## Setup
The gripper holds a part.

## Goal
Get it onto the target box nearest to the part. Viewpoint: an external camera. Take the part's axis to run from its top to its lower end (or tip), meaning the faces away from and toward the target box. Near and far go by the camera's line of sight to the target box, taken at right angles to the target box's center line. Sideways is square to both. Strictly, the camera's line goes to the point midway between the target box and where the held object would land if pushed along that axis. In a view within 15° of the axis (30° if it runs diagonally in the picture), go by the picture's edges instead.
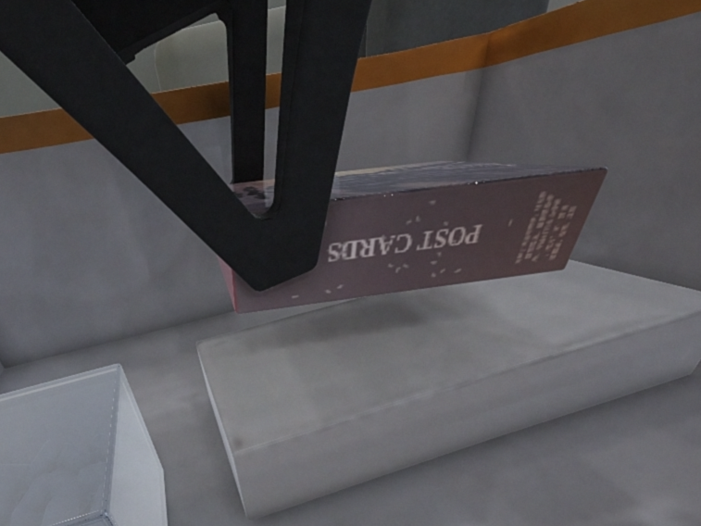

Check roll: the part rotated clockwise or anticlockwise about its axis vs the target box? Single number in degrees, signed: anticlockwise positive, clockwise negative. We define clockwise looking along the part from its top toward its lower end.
-7

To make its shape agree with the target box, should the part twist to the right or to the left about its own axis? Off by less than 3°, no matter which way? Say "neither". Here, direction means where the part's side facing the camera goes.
Right

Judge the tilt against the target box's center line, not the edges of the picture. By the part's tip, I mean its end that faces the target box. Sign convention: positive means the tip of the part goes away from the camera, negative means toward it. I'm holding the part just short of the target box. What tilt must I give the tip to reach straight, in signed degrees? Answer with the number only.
2
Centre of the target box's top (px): (429, 321)
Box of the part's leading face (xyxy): [215, 227, 567, 317]
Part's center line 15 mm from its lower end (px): (360, 210)
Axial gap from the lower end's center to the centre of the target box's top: 22 mm
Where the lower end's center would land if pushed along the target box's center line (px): (353, 322)
